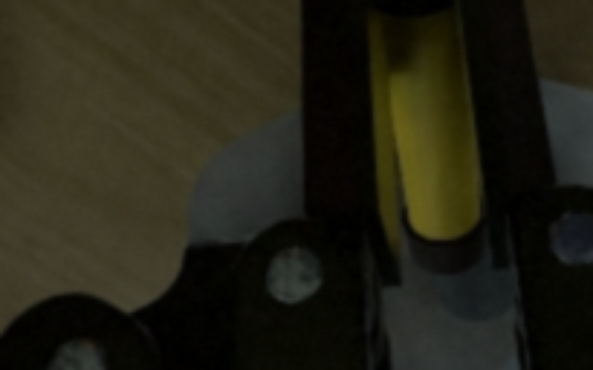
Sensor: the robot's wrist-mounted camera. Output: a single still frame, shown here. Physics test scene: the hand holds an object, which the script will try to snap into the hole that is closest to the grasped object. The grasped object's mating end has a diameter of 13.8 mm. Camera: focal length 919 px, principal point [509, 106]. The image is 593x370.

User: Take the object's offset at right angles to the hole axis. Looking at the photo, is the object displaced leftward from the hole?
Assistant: Yes
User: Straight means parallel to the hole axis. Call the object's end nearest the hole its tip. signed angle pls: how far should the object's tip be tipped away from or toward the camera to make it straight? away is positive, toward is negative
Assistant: +11°
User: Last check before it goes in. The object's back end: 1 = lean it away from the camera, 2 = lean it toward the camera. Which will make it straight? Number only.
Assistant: 2
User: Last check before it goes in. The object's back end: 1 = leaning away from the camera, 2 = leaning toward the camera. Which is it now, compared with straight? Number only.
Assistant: 1
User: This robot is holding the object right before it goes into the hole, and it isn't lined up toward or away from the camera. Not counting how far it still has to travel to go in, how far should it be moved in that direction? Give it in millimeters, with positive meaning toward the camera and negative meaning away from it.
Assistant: +2.2 mm
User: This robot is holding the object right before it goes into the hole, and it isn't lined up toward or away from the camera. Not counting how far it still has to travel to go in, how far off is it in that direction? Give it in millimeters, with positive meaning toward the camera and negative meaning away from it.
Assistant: -2.2 mm
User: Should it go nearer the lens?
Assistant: Yes
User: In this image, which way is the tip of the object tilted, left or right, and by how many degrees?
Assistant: Left, 6 degrees
